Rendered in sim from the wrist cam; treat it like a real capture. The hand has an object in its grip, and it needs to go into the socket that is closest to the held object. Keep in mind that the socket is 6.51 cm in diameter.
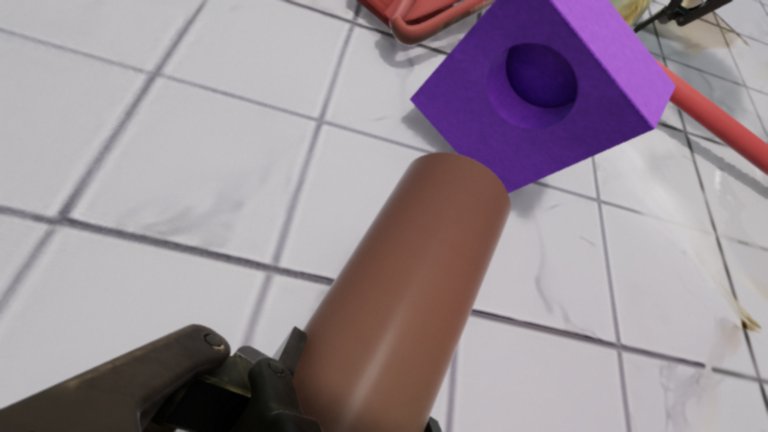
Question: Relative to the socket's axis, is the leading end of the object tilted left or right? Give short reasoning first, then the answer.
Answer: Leading end at [456, 192]
50 mm back along its center line: [421, 260]
If it were straight, that would be at [407, 250]
The difference has a component of 17.0 px right
At about 1.95 px/mm, that's 17.0 / 1.95 = 8.7 mm
Its tail end leans asin(8.7 / 50) = 10° that way, so its leading end points left
=> Left

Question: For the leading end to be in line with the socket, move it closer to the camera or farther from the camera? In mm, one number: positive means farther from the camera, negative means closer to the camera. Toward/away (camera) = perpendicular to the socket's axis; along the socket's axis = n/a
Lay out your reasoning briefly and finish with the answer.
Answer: Leading end at [456, 192], socket at [528, 89]
Gap along the axis ≈ 109.9 mm
Pushed straight in, it lands at [534, 100]
Its miss has a component of 5.1 px farther from the camera
Scale that way ≈ 1.29 px/mm
Offset = 5.1 / 1.29 = 4.0 mm
=> -4.0

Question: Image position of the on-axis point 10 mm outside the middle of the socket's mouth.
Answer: [522, 96]

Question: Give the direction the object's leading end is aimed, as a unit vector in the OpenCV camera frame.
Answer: [0.46, -0.74, 0.49]

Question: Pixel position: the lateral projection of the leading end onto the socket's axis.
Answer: [448, 179]
